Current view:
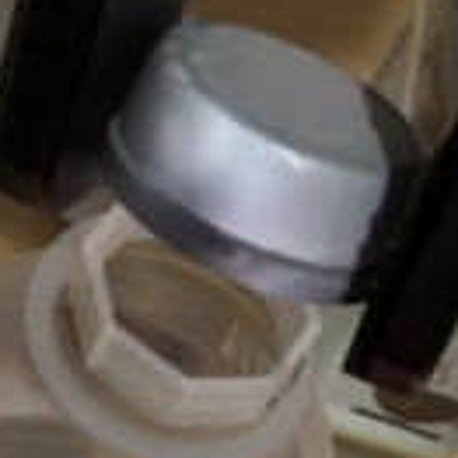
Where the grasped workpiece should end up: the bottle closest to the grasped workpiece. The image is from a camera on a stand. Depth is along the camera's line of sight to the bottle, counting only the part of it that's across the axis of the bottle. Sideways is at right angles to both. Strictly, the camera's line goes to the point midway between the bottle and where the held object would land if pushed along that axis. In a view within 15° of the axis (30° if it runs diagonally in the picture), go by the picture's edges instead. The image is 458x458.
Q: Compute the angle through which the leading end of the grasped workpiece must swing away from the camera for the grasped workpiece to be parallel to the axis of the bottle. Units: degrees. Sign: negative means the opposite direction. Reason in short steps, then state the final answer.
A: Leading end at (254, 209)
10 mm back along its center line: (294, 109)
If it were straight, that would be at (293, 137)
The difference has a component of 31.4 px farther from the camera
At about 8.17 px/mm, that's 31.4 / 8.17 = 3.8 mm
Its back end leans asin(3.8 / 10) = 22° that way, so its leading end points closer to the camera
So: 22
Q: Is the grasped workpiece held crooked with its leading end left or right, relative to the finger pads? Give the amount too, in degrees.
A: left, 1°
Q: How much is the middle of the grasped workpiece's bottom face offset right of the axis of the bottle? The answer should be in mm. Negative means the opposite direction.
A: 0.6
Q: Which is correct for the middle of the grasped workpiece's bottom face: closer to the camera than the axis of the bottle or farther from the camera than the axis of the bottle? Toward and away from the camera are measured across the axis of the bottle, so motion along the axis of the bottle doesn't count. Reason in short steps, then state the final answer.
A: Leading end at (254, 209), bottle at (206, 284)
Gap along the axis ≈ 7.4 mm
Pushed straight on, it lands at (229, 255)
Its miss has a component of 36.3 px farther from the camera
Scale that way ≈ 7.95 px/mm
Offset = 36.3 / 7.95 = 4.6 mm
So: farther
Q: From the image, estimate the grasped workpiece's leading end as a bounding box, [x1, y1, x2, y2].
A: [98, 124, 397, 305]
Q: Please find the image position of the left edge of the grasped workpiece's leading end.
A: (104, 137)
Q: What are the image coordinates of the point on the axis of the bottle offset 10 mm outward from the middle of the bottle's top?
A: (240, 221)
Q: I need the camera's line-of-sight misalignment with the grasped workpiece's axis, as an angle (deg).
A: 66°
